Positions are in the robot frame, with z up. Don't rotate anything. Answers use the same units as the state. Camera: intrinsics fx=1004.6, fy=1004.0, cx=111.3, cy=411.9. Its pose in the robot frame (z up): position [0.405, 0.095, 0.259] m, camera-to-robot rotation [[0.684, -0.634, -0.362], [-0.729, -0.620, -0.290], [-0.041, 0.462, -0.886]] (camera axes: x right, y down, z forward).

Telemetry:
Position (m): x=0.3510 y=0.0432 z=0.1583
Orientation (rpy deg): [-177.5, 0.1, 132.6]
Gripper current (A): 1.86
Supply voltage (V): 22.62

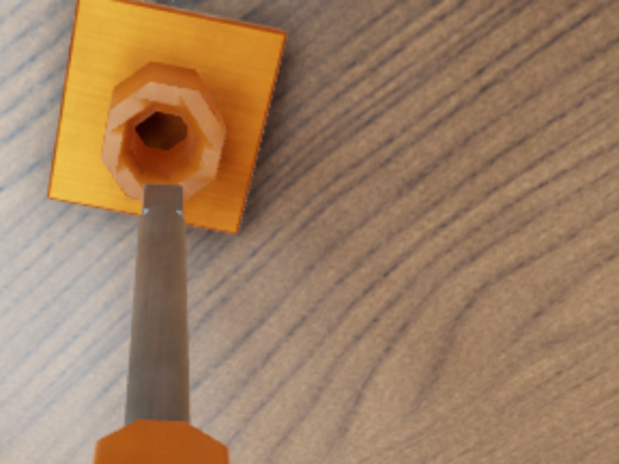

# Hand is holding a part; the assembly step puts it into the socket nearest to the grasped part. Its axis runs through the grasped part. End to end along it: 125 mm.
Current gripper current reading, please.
1.86 A

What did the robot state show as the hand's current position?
x=0.3510 y=0.0432 z=0.1583

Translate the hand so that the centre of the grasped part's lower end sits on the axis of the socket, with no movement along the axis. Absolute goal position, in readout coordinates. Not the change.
x=0.3562 y=0.0482 z=0.1583

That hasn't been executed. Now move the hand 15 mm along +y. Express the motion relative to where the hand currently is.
x=0.0000 y=0.0150 z=0.0000
